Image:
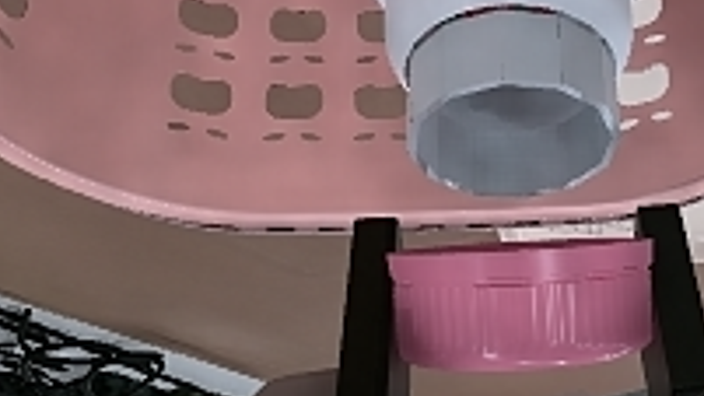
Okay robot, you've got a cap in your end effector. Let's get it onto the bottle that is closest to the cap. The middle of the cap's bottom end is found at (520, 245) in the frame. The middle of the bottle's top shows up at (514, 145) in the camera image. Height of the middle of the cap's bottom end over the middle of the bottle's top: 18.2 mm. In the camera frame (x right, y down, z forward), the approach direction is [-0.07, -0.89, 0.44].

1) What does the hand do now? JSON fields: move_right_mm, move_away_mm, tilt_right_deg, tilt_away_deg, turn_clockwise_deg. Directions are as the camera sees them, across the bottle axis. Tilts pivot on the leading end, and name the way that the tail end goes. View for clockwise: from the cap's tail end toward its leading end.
{"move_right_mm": -0.2, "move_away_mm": 0.2, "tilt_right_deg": -1, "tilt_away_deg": -29, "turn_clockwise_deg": 0}
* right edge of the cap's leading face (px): (650, 238)
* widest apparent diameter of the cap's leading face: 264 px
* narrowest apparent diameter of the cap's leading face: 10 px
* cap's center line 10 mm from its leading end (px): (524, 310)
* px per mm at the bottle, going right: 6.2
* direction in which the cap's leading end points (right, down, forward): [-0.05, -1.00, -0.05]
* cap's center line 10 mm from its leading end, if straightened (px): (523, 305)
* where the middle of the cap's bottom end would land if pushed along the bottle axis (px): (516, 144)
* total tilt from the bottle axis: 29°
